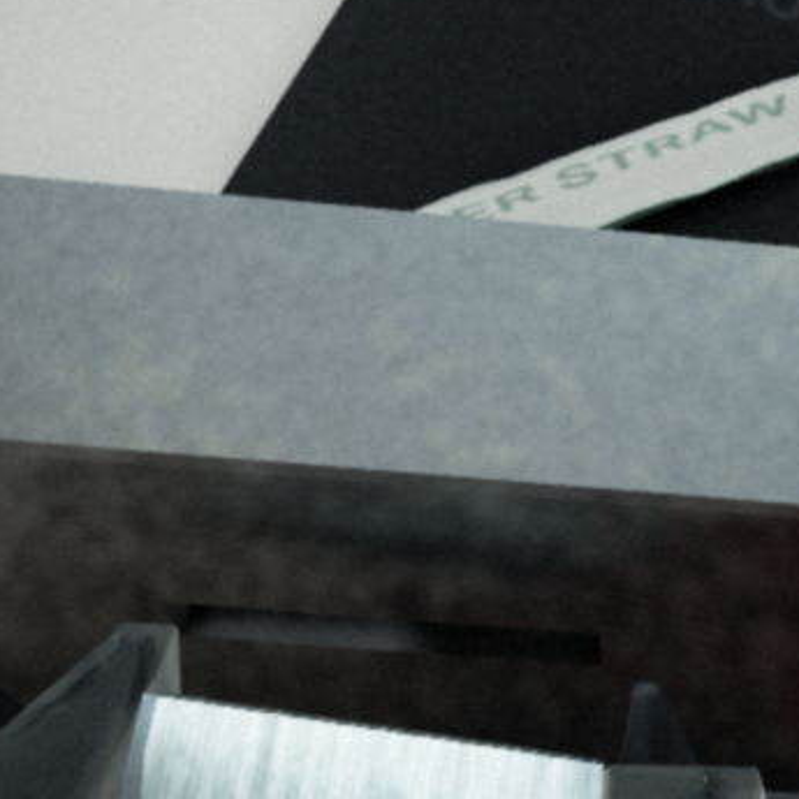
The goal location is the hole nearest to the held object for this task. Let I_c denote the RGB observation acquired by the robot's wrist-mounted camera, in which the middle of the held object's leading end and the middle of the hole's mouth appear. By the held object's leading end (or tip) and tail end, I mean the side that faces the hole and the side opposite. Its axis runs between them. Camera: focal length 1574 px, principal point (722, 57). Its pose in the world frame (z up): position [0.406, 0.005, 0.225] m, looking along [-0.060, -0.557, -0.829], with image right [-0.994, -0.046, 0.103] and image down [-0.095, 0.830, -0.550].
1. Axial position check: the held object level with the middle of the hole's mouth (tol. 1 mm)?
No
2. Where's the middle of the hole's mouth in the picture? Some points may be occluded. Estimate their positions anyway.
(388, 635)
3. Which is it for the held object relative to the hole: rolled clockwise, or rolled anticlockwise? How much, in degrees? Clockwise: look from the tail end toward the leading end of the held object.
Clockwise, 17°
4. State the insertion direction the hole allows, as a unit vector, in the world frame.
[0.00, -1.00, 0.00]
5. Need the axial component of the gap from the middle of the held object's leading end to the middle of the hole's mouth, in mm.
10.8 mm
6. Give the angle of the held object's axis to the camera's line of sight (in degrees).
78°
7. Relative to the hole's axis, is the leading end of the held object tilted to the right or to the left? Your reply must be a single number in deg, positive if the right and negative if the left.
1
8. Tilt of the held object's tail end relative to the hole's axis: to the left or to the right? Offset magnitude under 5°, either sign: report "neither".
neither
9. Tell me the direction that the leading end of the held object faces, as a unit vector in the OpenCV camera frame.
[0.05, -0.81, 0.59]
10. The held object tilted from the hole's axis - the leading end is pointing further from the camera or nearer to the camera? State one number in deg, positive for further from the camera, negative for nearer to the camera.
2
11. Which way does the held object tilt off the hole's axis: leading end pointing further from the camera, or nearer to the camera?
Further
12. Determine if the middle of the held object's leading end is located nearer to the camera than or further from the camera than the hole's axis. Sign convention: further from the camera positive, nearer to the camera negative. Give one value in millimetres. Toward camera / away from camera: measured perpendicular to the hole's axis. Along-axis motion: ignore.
-20.4
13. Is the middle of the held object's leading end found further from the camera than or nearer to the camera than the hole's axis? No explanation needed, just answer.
Nearer
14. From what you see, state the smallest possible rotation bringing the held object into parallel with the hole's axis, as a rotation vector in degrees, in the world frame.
[-2, 0, 0]
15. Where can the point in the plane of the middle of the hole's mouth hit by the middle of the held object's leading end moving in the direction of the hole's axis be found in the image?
(400, 564)
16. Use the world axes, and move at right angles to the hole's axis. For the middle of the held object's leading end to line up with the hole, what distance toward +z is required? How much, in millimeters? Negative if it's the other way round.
-20.3
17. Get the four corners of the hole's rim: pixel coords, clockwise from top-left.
(157, 601), (605, 635), (599, 666), (181, 635)
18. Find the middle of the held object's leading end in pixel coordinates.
(373, 732)
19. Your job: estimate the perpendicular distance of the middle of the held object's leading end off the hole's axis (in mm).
20.4 mm
